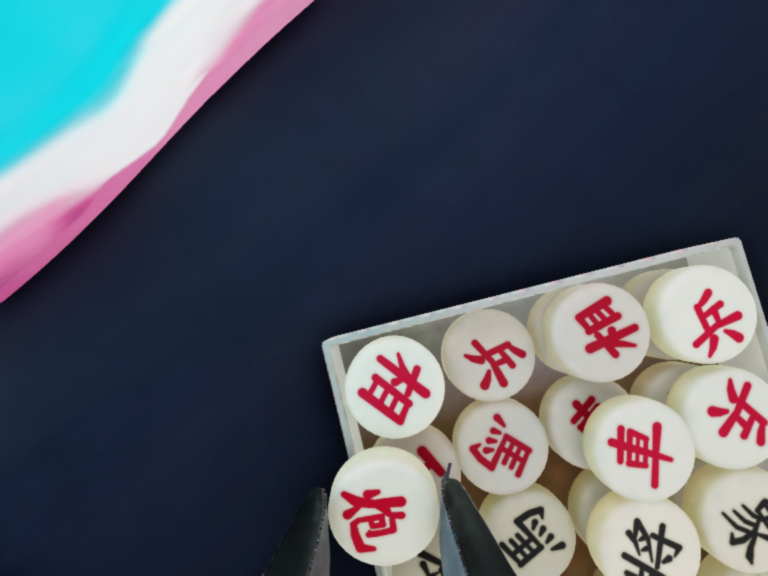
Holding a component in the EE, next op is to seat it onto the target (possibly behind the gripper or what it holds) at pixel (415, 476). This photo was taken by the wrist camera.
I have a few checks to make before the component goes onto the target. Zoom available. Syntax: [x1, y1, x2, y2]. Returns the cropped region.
[250, 336, 490, 576]
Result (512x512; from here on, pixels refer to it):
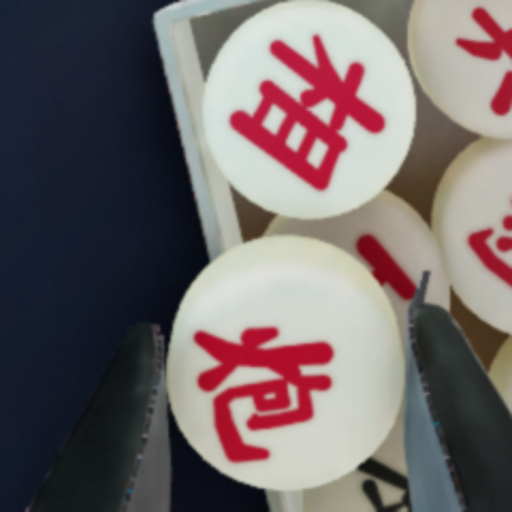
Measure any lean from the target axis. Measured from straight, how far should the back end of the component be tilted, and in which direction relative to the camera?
8.7°, toward the camera
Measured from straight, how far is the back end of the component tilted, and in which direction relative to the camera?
8.7°, away from the camera
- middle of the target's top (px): (352,299)
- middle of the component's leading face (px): (285,336)
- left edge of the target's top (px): (253,308)
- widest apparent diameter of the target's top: 203 px
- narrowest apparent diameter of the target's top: 196 px
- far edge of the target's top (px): (361,401)
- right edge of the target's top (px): (450,290)
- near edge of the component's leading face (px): (275,230)
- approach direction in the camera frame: [0.00, 0.07, 1.00]
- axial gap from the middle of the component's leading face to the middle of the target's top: 10.3 mm
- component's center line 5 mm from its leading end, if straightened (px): (285,355)
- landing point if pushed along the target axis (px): (285,301)
